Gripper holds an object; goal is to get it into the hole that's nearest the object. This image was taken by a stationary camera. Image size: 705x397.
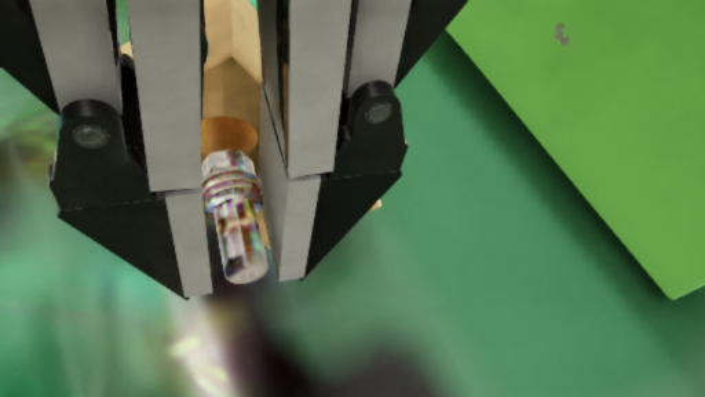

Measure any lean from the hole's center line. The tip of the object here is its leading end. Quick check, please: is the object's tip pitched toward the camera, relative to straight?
Yes

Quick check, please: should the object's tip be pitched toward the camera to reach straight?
No

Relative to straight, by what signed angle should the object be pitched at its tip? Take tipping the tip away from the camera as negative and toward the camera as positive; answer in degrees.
-2°

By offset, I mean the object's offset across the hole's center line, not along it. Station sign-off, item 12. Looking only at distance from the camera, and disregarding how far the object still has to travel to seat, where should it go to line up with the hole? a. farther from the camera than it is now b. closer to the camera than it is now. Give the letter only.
b

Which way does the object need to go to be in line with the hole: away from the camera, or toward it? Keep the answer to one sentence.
It needs to go toward the camera.

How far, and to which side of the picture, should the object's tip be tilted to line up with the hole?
9° to the right

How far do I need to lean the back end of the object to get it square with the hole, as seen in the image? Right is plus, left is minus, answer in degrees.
-9°
